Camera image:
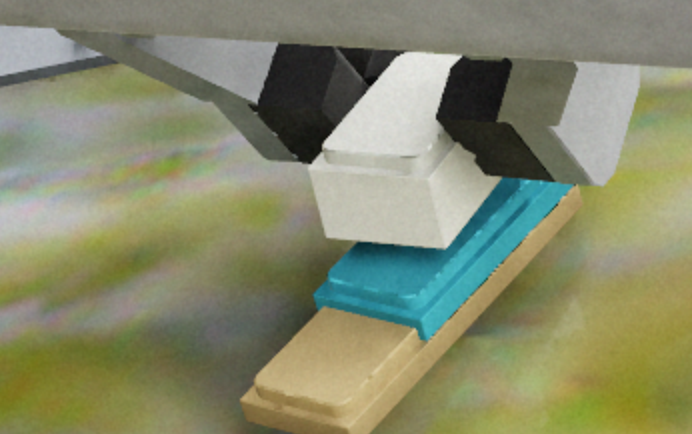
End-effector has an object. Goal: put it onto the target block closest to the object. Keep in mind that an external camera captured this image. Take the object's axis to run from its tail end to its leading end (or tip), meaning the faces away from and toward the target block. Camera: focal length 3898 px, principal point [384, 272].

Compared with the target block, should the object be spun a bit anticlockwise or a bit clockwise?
clockwise
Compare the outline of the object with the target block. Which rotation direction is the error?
Counterclockwise
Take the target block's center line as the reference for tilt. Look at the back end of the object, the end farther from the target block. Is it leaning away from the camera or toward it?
Away
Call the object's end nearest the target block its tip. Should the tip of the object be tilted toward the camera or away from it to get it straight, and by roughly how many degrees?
Away from the camera, 3°
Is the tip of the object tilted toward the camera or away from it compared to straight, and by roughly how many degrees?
Toward the camera, 3°
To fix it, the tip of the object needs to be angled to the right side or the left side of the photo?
It needs to be angled to the right side.
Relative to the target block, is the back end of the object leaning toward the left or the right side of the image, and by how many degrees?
Toward the right side, 2 degrees
